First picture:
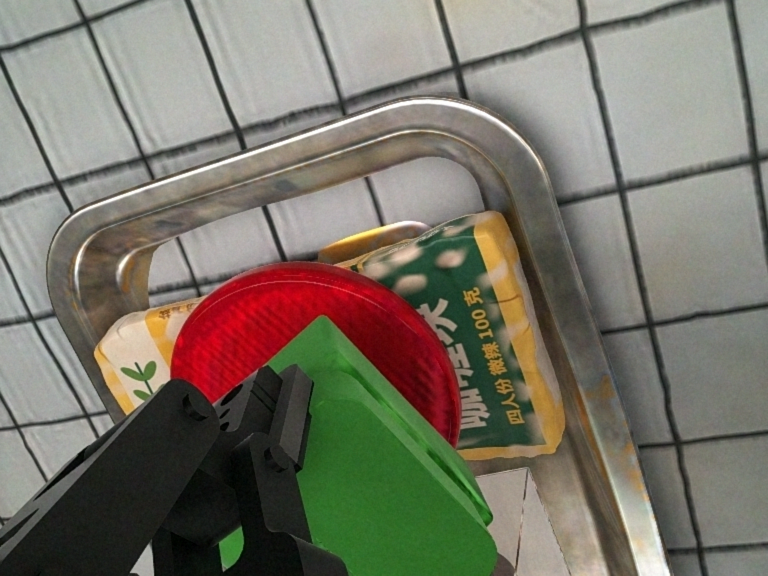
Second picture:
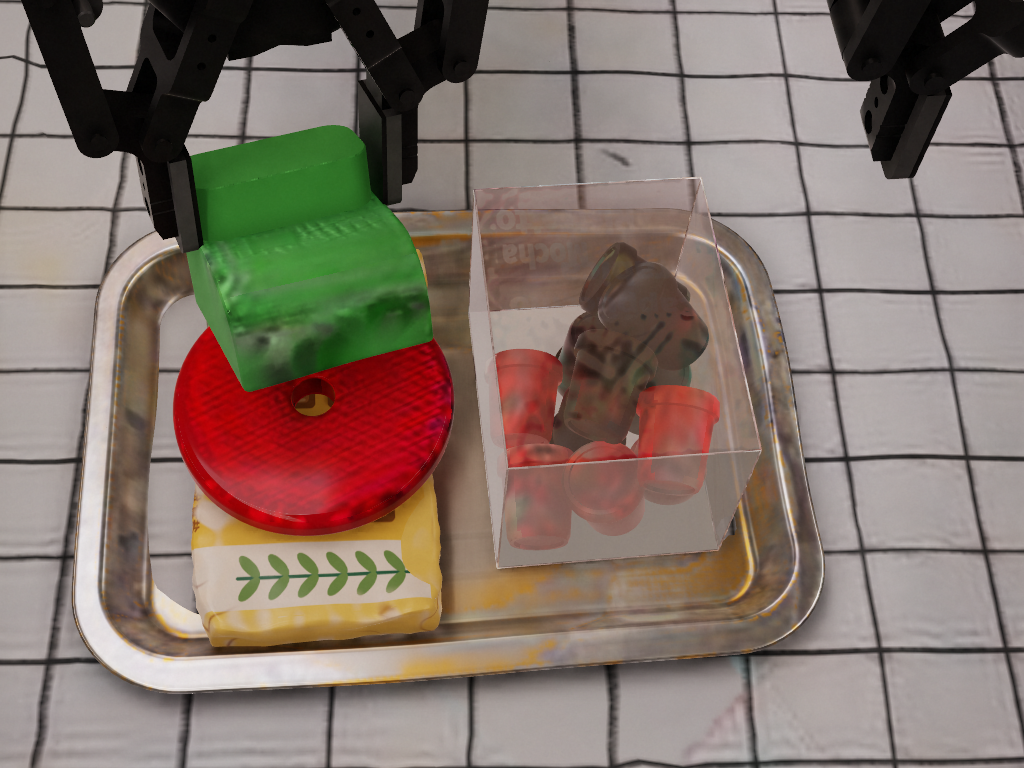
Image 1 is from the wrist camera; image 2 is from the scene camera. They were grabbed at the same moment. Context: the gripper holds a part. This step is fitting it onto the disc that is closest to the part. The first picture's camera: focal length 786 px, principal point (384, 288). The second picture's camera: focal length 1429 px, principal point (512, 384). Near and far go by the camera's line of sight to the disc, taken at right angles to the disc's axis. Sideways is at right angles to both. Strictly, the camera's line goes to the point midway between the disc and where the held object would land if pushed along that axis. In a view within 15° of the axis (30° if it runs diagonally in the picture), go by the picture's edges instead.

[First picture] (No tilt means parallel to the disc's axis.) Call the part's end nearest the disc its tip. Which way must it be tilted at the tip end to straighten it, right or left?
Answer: right
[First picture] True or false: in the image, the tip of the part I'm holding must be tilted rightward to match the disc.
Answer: True
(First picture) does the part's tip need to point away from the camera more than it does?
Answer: no
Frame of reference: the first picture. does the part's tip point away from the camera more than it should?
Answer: yes
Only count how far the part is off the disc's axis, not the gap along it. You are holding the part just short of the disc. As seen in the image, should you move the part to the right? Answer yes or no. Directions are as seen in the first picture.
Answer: No
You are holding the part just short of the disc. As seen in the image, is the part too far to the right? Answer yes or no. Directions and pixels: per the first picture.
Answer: Yes
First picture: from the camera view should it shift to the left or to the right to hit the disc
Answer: to the left
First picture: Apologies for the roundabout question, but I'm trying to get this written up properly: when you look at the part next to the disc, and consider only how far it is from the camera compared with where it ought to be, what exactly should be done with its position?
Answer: Move it farther from the camera
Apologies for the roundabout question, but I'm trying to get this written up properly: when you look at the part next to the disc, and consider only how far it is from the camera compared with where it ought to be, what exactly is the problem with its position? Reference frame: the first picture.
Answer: It's too close to the camera
